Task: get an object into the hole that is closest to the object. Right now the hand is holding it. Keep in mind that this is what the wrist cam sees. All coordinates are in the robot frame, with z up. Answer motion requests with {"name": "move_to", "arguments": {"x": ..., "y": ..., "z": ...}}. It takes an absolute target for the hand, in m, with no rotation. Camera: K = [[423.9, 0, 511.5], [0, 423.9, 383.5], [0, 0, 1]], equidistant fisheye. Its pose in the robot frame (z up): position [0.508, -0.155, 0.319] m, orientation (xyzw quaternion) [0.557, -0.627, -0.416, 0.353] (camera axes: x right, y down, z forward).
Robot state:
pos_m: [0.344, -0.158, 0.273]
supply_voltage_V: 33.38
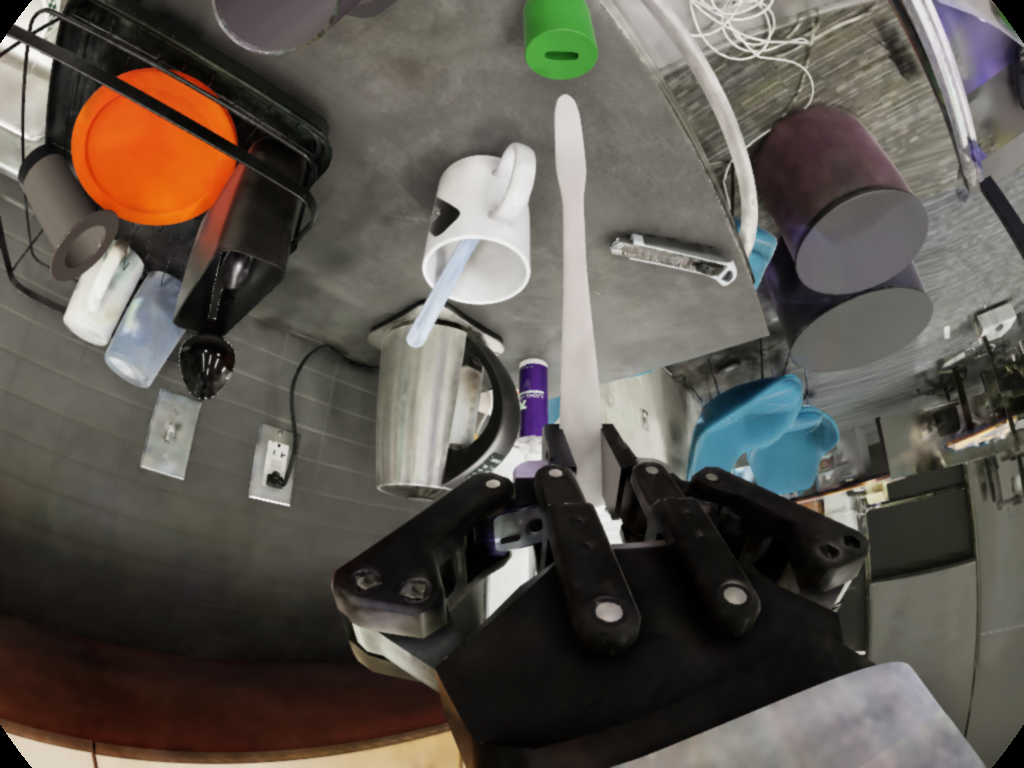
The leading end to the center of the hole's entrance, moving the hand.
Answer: {"name": "move_to", "arguments": {"x": 0.359, "y": -0.159, "z": 0.244}}
